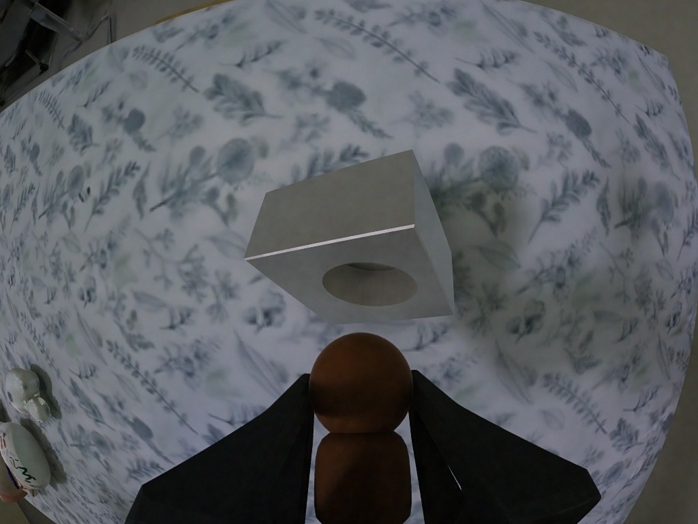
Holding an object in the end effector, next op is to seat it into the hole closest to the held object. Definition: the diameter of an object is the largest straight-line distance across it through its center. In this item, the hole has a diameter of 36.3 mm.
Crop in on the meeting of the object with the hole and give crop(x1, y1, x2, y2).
crop(180, 154, 550, 524)
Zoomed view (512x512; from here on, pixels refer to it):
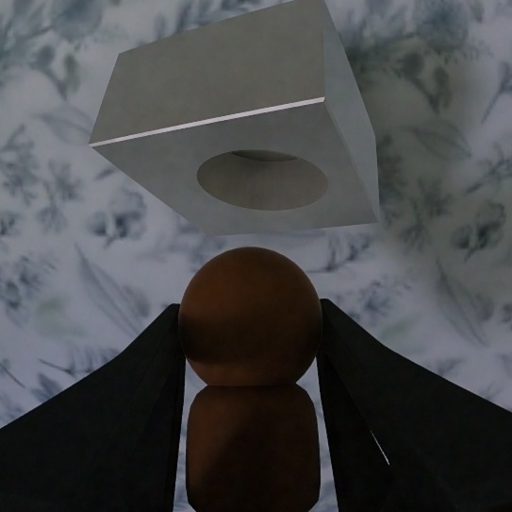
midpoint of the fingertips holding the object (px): [249, 320]
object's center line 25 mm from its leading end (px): [251, 345]
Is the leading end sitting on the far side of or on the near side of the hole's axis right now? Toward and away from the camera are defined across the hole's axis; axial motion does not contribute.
far side
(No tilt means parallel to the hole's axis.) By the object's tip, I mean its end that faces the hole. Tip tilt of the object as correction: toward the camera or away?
As correction, the tip should be tilted 2° away from the camera.
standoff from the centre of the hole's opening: 18.5 mm
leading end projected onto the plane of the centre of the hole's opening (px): [254, 186]
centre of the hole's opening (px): [262, 184]
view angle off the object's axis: 74 deg
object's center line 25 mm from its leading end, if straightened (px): [238, 344]
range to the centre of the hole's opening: 12.0 cm
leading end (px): [248, 249]
